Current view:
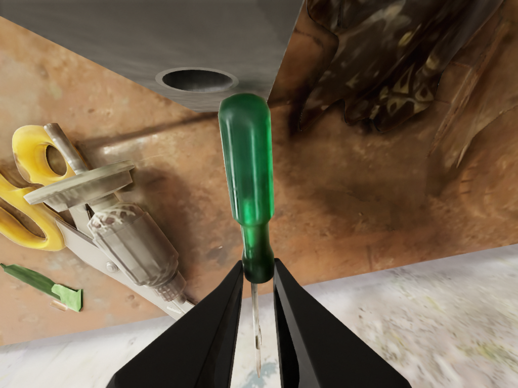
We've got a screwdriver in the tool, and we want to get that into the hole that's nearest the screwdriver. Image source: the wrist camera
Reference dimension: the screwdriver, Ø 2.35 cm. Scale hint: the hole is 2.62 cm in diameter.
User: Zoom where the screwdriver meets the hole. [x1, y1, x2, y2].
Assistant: [60, 30, 330, 300]
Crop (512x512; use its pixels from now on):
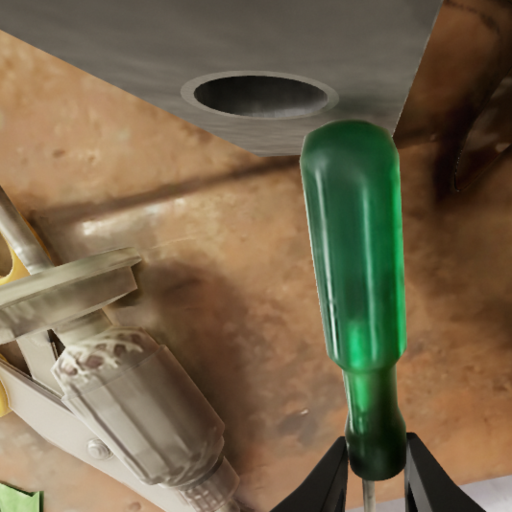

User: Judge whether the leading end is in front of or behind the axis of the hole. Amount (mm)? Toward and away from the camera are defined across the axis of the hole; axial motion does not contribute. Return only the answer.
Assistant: 4.8 mm behind

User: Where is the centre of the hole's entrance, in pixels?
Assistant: (264, 100)

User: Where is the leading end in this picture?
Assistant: (346, 121)

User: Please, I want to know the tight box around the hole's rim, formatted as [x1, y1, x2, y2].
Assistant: [194, 75, 328, 117]

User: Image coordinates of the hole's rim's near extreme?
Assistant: (253, 75)

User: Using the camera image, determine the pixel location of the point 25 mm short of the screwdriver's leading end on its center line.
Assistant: (355, 232)

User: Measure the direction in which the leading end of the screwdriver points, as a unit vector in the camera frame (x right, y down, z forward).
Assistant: [-0.07, -0.95, -0.31]

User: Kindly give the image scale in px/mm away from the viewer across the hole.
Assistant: 1.7

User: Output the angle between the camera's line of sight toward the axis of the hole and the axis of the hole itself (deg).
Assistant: 74

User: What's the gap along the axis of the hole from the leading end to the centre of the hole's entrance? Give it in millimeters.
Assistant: 3.1 mm

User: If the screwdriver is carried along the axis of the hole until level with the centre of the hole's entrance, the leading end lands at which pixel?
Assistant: (345, 106)
